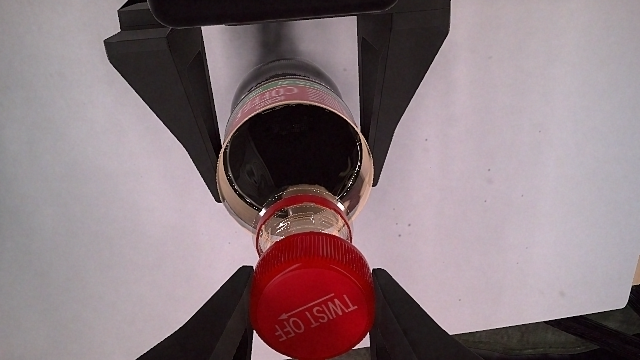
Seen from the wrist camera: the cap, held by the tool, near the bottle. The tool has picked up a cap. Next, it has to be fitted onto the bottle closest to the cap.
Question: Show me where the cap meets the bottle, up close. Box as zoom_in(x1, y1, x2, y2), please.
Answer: zoom_in(200, 140, 420, 360)
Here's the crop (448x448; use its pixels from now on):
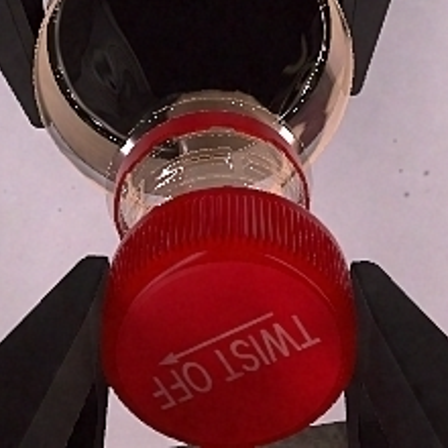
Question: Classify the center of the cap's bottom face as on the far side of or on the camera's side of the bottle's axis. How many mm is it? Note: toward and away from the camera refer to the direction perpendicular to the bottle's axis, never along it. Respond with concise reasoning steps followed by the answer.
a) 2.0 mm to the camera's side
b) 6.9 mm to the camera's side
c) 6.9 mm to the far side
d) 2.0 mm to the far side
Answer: Leading end at (229, 289), bottle at (218, 255)
Gap along the axis ≈ 16.7 mm
Pushed straight on, it lands at (218, 214)
Its miss has a component of 40.8 px towards the camera
Scale that way ≈ 5.91 px/mm
Offset = 40.8 / 5.91 = 6.9 mm
=> b
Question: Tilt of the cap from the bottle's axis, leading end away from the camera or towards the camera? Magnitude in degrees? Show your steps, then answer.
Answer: If it were straight, the cap would be seen about 38° from end-on
It's seen about 35° from end-on
Its tail end leans 38 - 35 = 3° towards the camera, so its leading end points away from the camera
=> 3° away
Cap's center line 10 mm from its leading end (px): (228, 342)
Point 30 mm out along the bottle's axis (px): (238, 412)
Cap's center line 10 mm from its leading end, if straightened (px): (236, 345)
